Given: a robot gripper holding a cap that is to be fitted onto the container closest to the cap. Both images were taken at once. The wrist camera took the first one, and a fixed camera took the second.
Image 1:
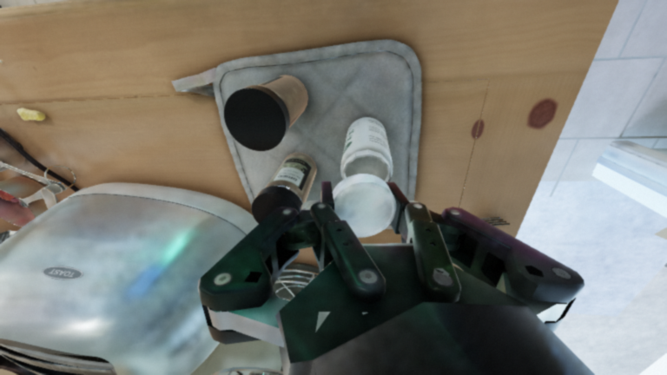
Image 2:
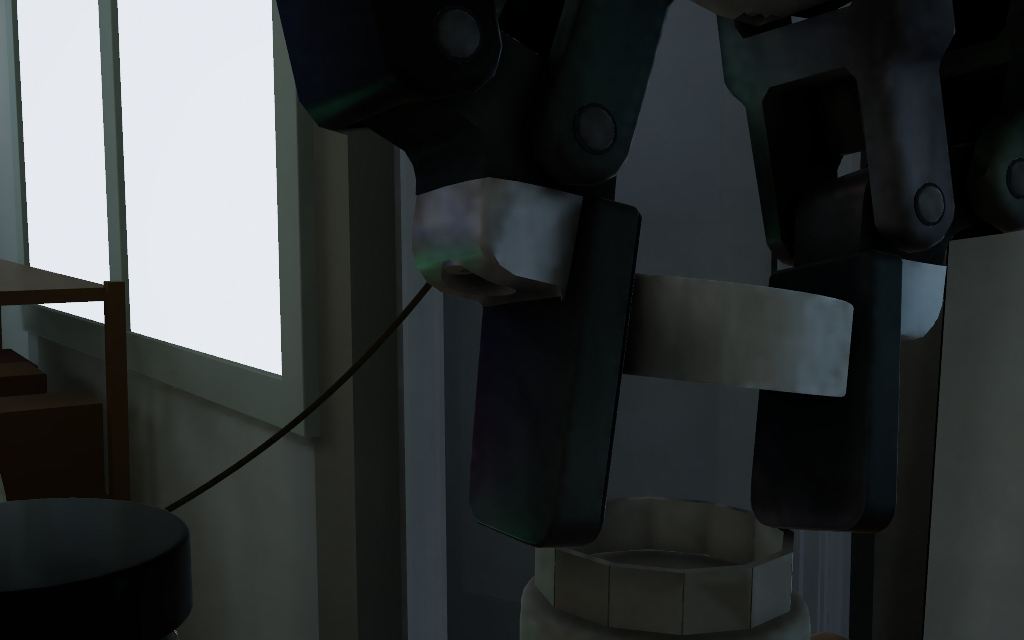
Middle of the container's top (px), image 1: [366, 176]
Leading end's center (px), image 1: [360, 201]
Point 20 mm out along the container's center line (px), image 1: [366, 191]
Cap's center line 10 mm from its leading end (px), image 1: [363, 210]
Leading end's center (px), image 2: [680, 379]
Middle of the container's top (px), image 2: [664, 530]
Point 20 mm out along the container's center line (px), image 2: [668, 389]
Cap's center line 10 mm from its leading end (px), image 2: [688, 303]
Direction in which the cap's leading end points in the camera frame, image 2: [-0.11, 0.99, -0.03]
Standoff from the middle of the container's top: 23 mm
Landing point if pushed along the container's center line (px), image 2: [676, 546]
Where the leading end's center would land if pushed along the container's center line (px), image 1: [361, 184]
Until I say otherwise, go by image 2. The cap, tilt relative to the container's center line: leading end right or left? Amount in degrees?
4 deg left
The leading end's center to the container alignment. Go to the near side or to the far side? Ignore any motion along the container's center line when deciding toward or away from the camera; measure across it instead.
Far side
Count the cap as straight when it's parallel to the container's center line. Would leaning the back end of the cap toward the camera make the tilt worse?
No
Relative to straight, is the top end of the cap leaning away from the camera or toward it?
It leans 9 degrees away from the camera.
